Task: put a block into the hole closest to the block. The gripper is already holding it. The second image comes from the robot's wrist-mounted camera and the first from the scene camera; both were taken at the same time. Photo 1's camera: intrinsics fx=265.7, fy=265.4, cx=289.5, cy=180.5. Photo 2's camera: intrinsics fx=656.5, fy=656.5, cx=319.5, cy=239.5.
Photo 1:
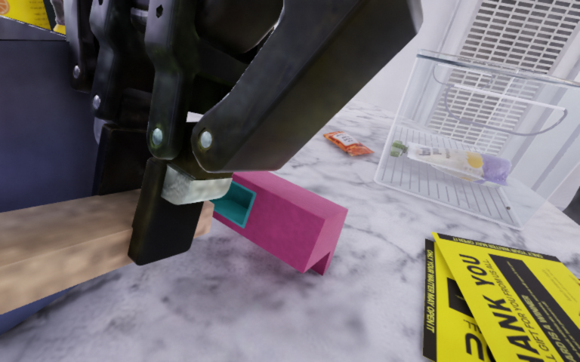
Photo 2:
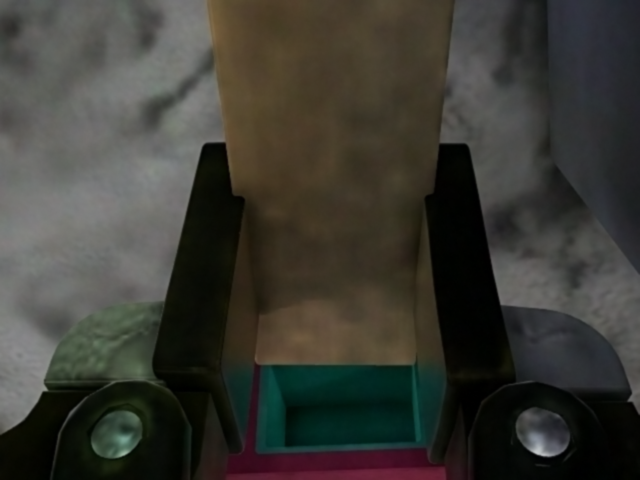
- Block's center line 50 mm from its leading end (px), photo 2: [331, 44]
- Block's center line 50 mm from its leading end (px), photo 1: [54, 244]
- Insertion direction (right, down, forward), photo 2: [0.11, 0.61, 0.78]
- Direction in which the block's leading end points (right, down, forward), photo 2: [0.02, 0.76, 0.65]
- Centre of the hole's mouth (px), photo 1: [227, 198]
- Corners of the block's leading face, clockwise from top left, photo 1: [180, 179], [215, 204], [210, 232], [176, 206]
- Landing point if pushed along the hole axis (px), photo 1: [224, 201]
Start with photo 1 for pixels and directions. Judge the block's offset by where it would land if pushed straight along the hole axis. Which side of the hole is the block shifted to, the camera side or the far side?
The far side, 1.8 mm.
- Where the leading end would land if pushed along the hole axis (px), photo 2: [344, 386]
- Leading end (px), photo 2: [335, 331]
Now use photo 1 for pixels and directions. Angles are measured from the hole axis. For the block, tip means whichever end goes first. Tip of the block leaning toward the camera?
Yes
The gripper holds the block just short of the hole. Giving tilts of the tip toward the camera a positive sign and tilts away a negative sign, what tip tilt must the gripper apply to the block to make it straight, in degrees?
-10°
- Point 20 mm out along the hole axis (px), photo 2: [331, 347]
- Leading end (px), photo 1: [194, 205]
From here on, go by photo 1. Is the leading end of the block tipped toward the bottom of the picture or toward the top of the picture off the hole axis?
Up
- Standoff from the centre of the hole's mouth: 20.7 mm
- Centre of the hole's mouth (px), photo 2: [341, 398]
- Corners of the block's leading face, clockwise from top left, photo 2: [263, 299], [408, 299], [415, 366], [255, 366]
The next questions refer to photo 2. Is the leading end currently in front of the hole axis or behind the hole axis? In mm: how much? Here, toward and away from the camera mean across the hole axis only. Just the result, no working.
Behind, 2.4 mm
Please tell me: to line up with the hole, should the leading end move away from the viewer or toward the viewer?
Toward
